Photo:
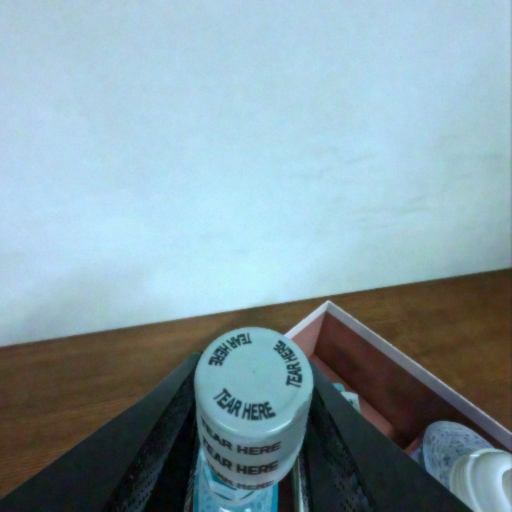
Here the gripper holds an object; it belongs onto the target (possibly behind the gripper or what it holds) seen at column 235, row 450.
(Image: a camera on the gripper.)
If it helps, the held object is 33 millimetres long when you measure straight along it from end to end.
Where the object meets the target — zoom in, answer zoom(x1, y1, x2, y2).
zoom(160, 320, 350, 510)
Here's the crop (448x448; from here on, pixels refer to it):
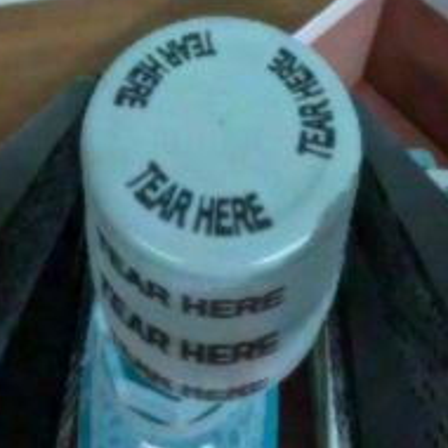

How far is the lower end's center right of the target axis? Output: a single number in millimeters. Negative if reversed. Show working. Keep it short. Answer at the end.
Lower end at (214, 259), target at (176, 307)
Gap along the axis ≈ 24.2 mm
Pushed straight on, it lands at (213, 309)
Its miss has a component of 36.3 px right
Scale that way ≈ 6.11 px/mm
Offset = 36.3 / 6.11 = 5.9 mm
So: +5.9

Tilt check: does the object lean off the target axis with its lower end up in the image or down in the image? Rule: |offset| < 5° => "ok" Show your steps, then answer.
Lower end at (214, 259)
30 mm back along its center line: (221, 131)
If it were straight, that would be at (217, 165)
The difference has a component of 35.1 px up in the image
At about 9.17 px/mm, that's 35.1 / 9.17 = 3.8 mm
Its top leans asin(3.8 / 30) = 7° that way, so its lower end points down in the image
So: Down
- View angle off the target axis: 14°
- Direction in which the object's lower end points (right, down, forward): [-0.04, 0.84, 0.55]
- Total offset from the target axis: 5.9 mm
